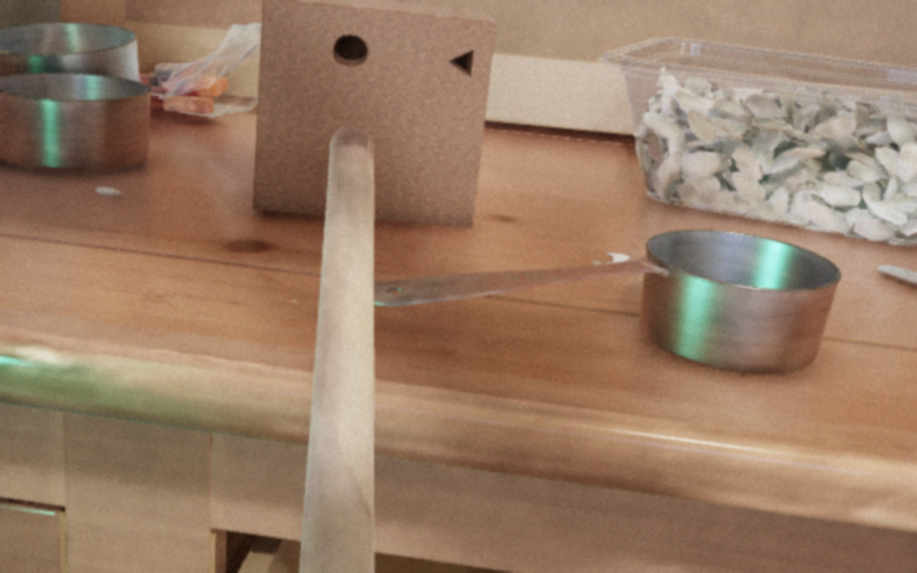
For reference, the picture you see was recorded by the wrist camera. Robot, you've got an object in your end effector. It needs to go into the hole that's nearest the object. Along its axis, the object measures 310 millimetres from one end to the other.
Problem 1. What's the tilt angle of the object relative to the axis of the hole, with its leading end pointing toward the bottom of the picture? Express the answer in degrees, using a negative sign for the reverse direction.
-17

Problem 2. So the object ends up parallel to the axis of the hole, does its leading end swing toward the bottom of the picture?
Yes

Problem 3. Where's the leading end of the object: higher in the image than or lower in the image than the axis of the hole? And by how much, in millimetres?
Lower, 4.6 mm

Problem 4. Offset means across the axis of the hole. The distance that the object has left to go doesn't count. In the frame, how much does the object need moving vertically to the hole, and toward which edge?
4.6 mm, toward the top edge

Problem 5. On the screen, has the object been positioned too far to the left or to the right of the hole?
It has been positioned too far to the right.

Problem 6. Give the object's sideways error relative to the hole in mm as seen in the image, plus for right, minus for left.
+2.7 mm
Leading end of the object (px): [351, 140]
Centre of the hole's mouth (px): [350, 51]
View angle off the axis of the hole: 7°

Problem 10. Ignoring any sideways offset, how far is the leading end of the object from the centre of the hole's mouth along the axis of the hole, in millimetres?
Can't tell exactly when looking along the axis: probably 126 to 171 mm. A look from the side would settle it.
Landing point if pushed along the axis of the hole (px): [357, 63]
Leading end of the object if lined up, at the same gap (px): [340, 123]
